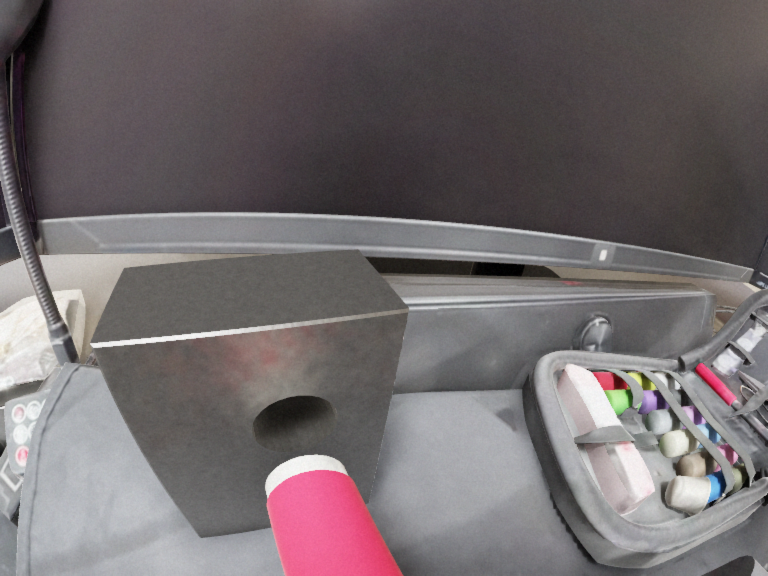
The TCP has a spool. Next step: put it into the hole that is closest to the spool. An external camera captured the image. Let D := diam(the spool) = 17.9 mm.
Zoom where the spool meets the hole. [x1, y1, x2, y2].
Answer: [160, 296, 440, 576]
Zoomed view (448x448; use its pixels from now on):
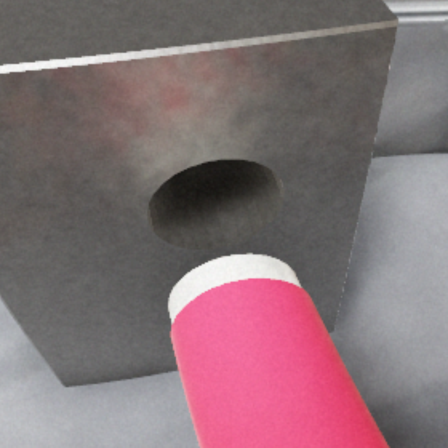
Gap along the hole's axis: 16 mm
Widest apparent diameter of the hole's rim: 140 px
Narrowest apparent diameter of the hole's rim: 86 px
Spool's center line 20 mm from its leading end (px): (283, 429)
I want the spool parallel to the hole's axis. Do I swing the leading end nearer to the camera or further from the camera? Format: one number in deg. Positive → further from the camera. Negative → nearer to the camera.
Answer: -9
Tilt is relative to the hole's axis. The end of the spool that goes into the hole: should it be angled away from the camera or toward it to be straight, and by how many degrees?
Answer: Toward the camera, 9°
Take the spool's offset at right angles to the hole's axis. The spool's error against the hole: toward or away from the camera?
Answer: Toward
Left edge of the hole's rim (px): (149, 225)
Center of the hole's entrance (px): (217, 208)
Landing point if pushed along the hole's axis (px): (204, 204)
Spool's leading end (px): (233, 296)
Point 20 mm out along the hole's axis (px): (256, 324)
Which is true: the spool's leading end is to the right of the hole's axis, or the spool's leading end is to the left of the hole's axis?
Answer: Left
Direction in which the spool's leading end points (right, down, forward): [-0.40, -0.33, 0.85]
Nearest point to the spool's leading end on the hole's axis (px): (247, 298)
